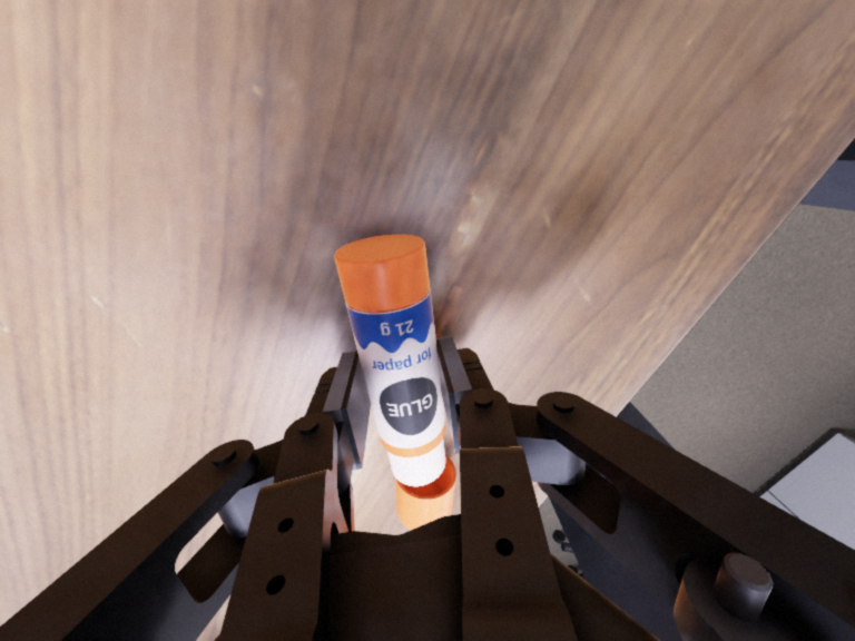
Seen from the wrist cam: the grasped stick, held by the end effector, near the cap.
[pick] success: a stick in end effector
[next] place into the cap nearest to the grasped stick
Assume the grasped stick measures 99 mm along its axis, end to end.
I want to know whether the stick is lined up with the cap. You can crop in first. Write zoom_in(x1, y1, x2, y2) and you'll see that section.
zoom_in(300, 280, 550, 530)
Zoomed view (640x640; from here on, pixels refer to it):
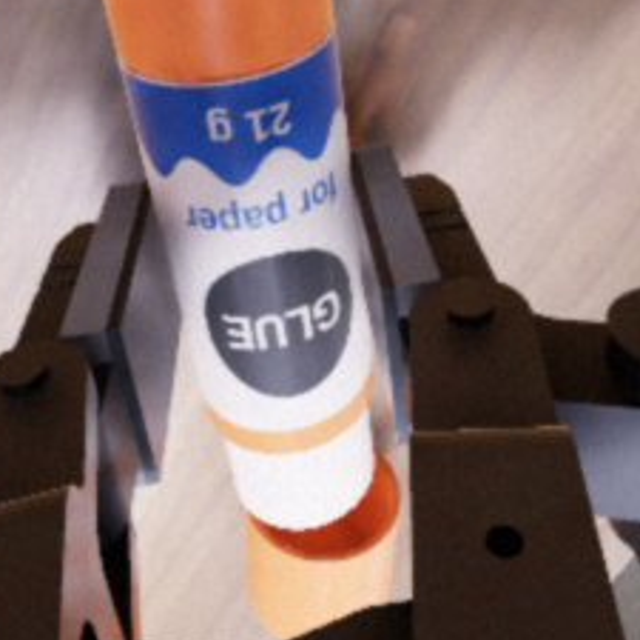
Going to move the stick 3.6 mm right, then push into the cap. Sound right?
Not yet. Swing the stick's tail end 8.3° right and 3.0° farther from the camera, pivoting on its leading end. Then make that move, and guide it straight in.
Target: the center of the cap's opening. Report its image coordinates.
(322, 490)
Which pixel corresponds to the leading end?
(304, 464)
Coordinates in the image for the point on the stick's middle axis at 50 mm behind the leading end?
(263, 239)
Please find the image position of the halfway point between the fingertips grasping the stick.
(261, 243)
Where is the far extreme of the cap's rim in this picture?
(324, 434)
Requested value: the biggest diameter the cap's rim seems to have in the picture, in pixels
141 px
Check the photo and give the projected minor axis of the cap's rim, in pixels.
118 px
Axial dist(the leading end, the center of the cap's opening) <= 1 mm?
no
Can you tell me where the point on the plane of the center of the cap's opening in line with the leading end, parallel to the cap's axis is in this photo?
(303, 491)
